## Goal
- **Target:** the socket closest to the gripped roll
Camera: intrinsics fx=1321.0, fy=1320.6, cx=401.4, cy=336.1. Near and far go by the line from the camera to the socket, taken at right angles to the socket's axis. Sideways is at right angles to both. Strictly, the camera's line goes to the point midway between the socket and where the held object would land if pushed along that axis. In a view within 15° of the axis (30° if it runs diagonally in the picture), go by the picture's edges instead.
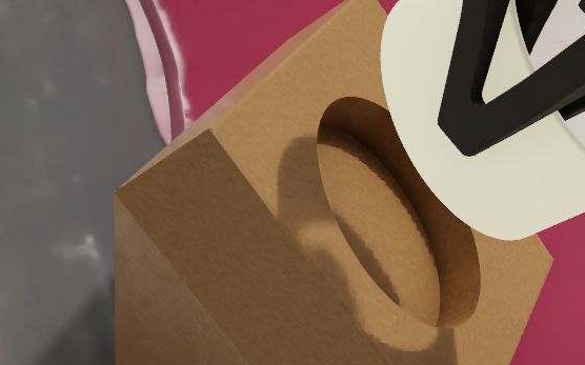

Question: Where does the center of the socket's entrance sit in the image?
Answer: (403, 211)
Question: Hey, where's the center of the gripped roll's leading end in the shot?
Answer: (472, 114)
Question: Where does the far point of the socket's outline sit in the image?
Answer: (450, 181)
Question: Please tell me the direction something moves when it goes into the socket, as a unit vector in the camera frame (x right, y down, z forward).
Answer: [-0.77, 0.39, 0.50]
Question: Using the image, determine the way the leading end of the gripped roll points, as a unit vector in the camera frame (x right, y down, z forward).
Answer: [-0.72, 0.29, 0.62]
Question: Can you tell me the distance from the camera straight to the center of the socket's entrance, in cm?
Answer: 46.4 cm
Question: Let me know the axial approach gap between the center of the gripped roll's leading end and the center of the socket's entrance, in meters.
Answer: 0.0483 m
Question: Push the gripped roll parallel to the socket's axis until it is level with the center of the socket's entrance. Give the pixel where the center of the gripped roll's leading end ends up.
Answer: (358, 182)
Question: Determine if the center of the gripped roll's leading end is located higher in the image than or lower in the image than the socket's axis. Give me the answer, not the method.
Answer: higher
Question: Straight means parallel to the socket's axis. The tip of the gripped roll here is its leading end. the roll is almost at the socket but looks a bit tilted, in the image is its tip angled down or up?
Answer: its tip is angled up.
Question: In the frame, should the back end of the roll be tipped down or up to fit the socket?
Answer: up
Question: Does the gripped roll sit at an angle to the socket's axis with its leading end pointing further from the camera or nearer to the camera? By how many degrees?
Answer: further, 9.0°
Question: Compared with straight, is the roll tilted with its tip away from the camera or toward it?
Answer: It's tilted with its tip away from the camera.
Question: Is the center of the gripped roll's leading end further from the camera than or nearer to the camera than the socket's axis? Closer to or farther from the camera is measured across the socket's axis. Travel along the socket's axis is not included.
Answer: nearer
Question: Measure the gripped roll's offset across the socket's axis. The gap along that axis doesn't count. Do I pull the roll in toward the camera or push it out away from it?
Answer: Push it out away from the camera, 18.4 mm.
